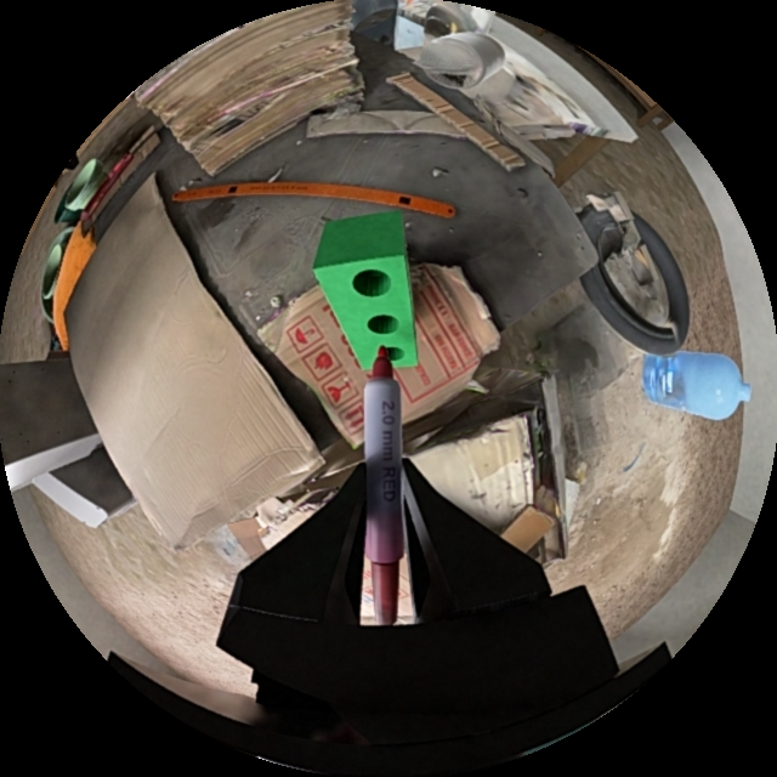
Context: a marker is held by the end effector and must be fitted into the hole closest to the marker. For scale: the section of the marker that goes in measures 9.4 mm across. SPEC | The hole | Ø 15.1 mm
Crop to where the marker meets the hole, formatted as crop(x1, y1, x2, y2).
crop(310, 290, 440, 420)
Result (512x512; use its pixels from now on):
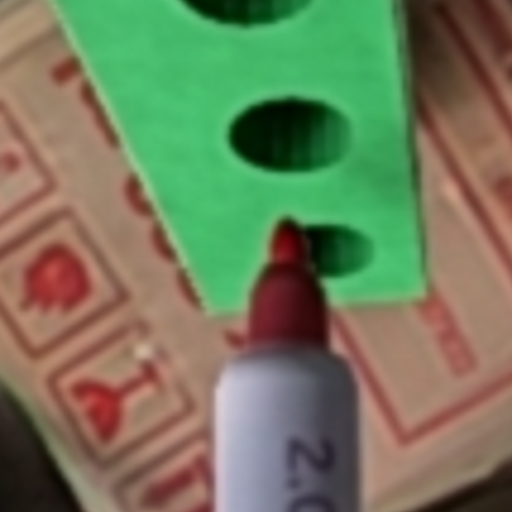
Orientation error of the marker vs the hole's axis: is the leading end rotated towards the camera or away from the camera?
Towards
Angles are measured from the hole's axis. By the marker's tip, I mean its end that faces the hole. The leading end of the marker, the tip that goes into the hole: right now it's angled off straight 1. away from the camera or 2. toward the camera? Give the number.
2
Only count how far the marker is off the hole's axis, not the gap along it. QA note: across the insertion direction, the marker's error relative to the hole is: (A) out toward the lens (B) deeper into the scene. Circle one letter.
B
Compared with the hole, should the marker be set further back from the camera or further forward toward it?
Further forward
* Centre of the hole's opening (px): (291, 137)
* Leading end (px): (287, 216)
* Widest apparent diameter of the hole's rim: 128 px
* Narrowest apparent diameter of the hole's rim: 76 px
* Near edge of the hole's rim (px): (291, 97)
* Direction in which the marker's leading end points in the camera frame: [-0.01, -0.99, 0.14]
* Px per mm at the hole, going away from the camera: 5.0
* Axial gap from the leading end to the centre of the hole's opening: 10 mm
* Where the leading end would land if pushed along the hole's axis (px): (288, 146)
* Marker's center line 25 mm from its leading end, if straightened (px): (286, 419)
